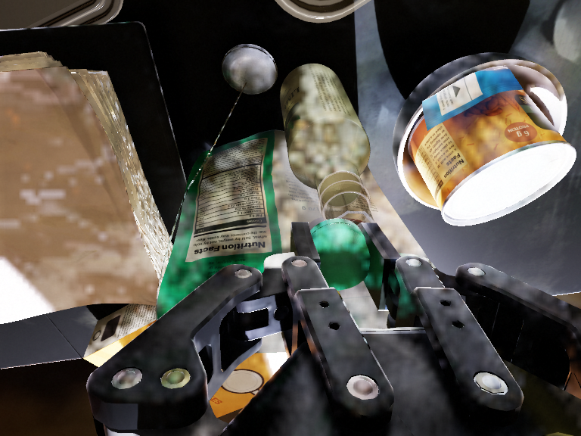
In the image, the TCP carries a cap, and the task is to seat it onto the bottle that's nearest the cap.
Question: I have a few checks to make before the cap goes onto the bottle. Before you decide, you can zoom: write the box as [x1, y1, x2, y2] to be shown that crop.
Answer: [270, 140, 440, 310]
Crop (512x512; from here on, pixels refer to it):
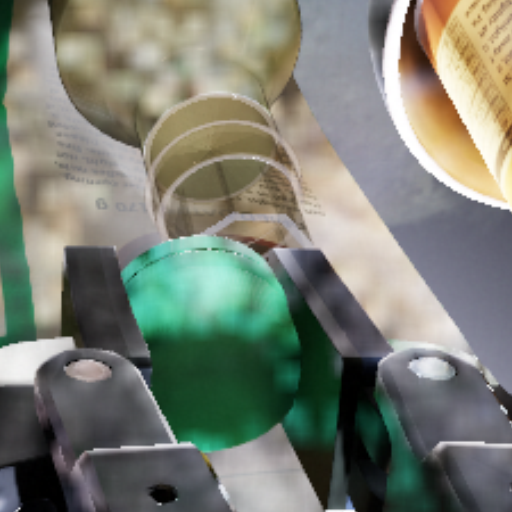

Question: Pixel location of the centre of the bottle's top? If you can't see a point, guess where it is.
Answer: (246, 264)

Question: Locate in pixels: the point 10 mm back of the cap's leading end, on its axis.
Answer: (203, 350)

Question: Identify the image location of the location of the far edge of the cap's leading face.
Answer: (211, 369)

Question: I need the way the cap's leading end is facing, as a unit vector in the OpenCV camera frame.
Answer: [-0.06, -0.56, 0.83]

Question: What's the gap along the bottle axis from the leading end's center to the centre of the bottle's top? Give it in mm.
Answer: 10 mm

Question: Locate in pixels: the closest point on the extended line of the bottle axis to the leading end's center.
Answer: (259, 306)

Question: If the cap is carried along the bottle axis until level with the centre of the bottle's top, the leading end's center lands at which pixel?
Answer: (182, 263)

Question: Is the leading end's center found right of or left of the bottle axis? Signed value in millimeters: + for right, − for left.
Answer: -9

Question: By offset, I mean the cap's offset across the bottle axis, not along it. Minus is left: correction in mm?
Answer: 9 mm

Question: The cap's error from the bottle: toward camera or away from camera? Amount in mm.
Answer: Toward camera, 3 mm.

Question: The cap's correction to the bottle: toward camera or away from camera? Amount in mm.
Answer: Away from camera, 3 mm.

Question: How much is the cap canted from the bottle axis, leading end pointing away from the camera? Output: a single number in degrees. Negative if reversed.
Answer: 5
